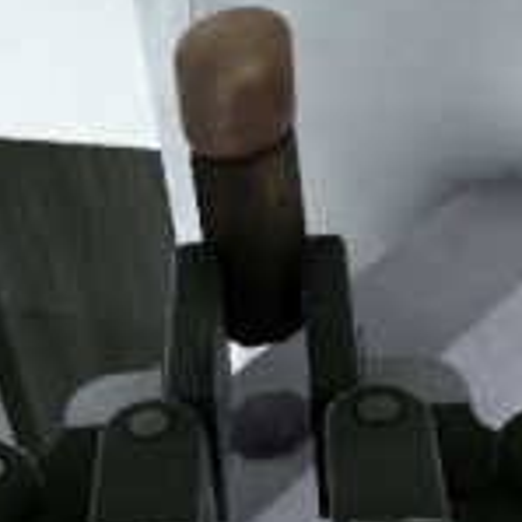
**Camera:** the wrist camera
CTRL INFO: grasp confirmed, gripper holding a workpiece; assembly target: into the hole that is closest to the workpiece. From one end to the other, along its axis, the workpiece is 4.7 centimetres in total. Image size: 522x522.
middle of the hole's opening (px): (268, 424)
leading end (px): (266, 322)
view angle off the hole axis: 47.1 deg
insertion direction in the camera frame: [0.16, 0.76, 0.63]
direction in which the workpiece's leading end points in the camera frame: [0.15, 0.76, 0.63]
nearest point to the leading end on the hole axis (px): (250, 317)
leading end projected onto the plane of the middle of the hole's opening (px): (283, 429)
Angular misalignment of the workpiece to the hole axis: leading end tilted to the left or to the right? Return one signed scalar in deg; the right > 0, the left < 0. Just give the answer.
-0.5
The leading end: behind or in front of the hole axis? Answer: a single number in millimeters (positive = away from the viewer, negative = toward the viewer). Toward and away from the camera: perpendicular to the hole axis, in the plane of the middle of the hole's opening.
-1.8
